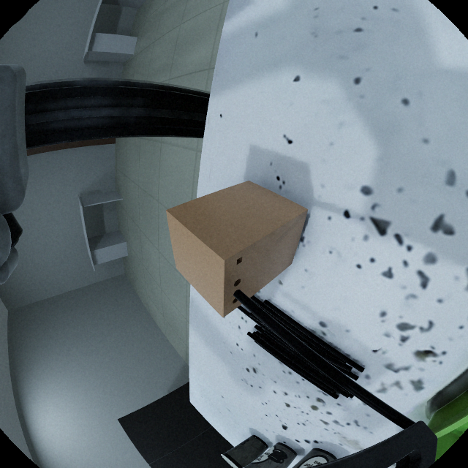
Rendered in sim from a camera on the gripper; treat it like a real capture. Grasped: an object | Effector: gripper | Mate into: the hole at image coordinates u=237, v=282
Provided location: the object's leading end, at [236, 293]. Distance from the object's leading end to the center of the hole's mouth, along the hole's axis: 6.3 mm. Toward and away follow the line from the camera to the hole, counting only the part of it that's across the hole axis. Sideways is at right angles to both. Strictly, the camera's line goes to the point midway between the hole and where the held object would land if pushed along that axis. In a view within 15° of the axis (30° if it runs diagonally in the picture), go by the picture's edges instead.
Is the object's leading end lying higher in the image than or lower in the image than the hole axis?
Lower
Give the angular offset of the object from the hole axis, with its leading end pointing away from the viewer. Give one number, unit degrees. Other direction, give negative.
9
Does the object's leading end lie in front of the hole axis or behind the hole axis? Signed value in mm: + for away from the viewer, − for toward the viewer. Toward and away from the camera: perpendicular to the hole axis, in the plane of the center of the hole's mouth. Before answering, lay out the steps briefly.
Leading end at [236, 293], hole at [237, 282]
Gap along the axis ≈ 6.3 mm
Pushed straight in, it lands at [229, 286]
Its miss has a component of 4.1 px toward the viewer
Scale that way ≈ 0.78 px/mm
Offset = 4.1 / 0.78 = 5.3 mm
Answer: -5.3
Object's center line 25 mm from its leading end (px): [270, 322]
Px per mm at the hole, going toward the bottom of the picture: 1.8
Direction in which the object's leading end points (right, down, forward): [-0.62, -0.40, 0.68]
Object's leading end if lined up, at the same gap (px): [245, 289]
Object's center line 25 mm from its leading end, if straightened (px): [272, 323]
